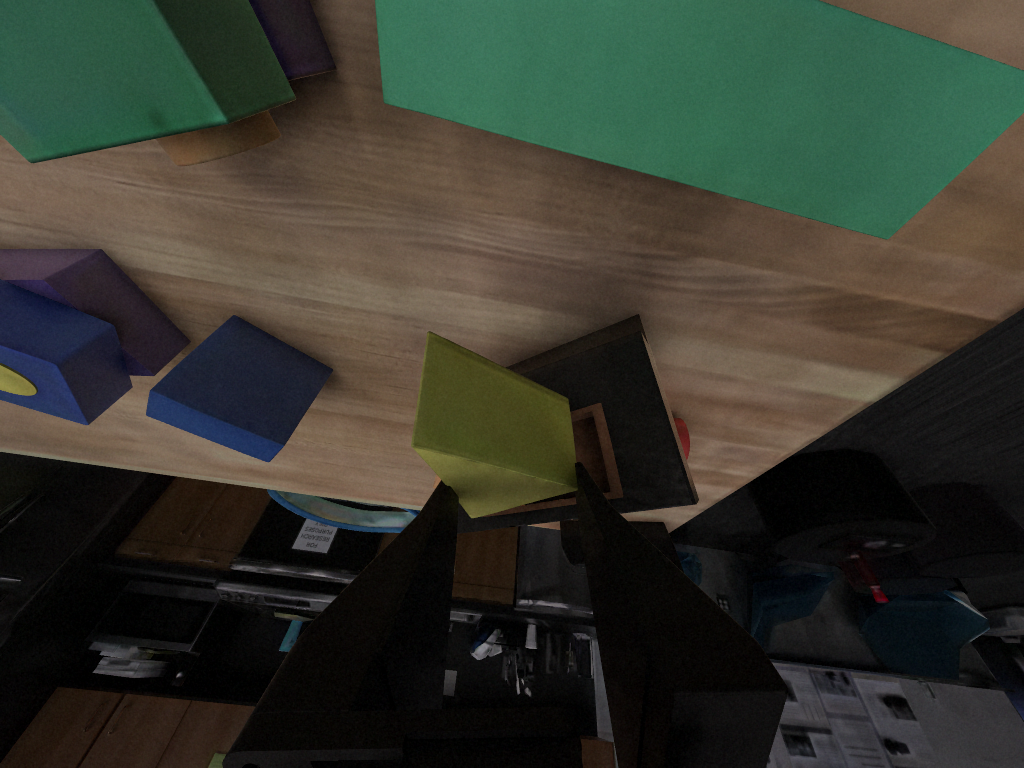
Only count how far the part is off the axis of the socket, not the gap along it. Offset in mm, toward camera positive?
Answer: 3 mm
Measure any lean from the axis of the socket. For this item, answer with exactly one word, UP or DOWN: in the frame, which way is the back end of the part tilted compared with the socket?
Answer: UP
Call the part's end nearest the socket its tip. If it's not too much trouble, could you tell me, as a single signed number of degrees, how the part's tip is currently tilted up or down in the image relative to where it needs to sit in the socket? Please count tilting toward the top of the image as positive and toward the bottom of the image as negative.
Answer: -10°
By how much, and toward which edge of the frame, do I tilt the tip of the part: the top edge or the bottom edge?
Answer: 10° toward the top edge
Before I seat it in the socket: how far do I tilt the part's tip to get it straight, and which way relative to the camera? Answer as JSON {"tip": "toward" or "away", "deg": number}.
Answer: {"tip": "away", "deg": 19}
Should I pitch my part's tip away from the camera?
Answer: Yes.
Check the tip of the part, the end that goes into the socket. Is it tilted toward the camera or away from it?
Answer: Toward the camera
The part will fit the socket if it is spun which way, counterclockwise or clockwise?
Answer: clockwise
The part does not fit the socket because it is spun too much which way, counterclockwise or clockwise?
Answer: counterclockwise
